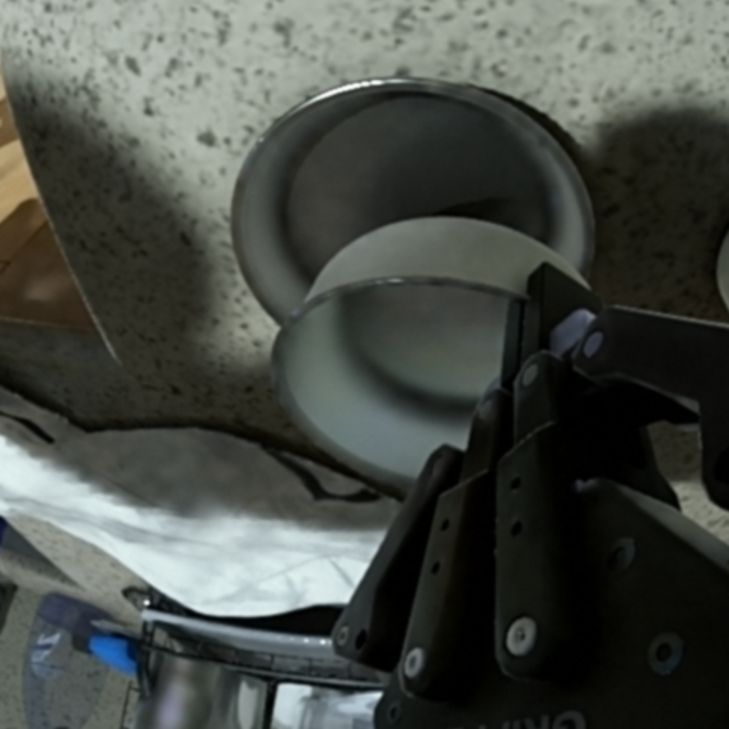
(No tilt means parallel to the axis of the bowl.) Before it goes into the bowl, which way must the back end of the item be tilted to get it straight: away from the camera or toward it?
The back end must be tilted 2° toward the camera.
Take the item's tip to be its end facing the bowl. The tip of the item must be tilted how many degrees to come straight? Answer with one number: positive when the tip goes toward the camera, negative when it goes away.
-2°
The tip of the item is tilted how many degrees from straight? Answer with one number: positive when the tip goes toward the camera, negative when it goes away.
+2°
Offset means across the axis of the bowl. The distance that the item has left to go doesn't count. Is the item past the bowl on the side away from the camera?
Yes
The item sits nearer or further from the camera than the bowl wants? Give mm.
Further, 18.1 mm.
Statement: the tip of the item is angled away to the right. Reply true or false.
true
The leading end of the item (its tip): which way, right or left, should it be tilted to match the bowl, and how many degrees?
Left, 7°
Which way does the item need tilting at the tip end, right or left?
Left
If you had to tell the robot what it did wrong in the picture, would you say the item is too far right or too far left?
I'd say it's too far right.
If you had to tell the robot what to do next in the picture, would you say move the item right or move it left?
I'd say move it left.
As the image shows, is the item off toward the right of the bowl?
Yes
